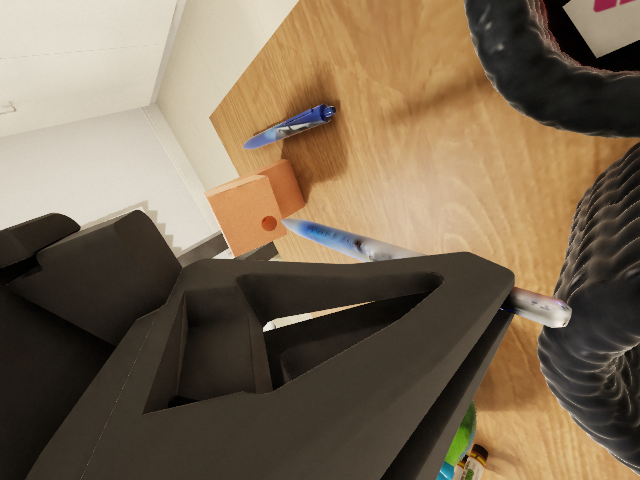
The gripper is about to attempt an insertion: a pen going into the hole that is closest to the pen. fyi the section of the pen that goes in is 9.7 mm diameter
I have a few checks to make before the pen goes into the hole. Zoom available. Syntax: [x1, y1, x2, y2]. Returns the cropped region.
[230, 160, 330, 260]
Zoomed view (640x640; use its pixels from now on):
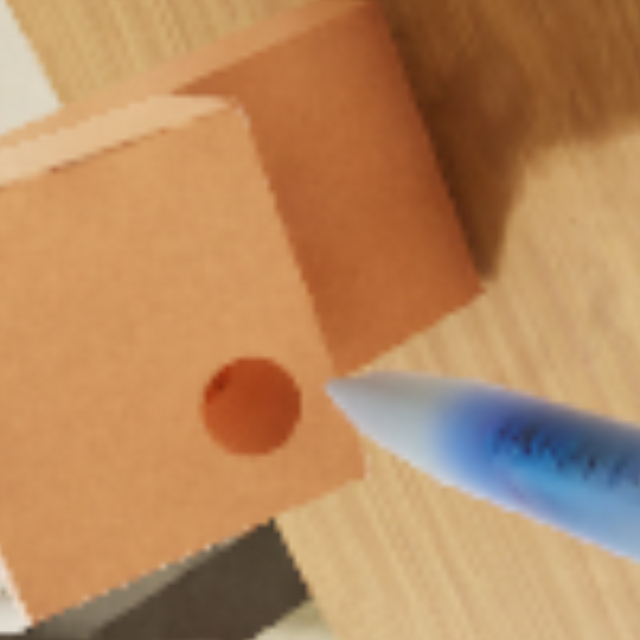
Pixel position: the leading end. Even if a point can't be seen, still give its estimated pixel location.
[334, 387]
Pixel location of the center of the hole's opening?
[251, 407]
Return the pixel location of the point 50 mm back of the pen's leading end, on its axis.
[584, 474]
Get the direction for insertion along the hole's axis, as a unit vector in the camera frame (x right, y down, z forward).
[-0.43, -0.24, 0.87]
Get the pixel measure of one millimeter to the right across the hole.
8.3
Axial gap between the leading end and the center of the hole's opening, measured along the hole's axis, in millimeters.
29 mm
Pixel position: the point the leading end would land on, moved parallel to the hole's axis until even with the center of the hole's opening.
[259, 345]
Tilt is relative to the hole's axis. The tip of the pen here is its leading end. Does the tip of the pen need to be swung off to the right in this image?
Yes.
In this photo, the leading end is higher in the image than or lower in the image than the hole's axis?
Higher
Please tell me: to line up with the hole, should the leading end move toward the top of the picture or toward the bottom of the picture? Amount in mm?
Down, 7 mm
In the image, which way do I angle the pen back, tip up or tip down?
Tip up
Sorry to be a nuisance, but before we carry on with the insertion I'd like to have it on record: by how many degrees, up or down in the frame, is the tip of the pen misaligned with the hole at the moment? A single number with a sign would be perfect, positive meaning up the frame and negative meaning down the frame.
-2°
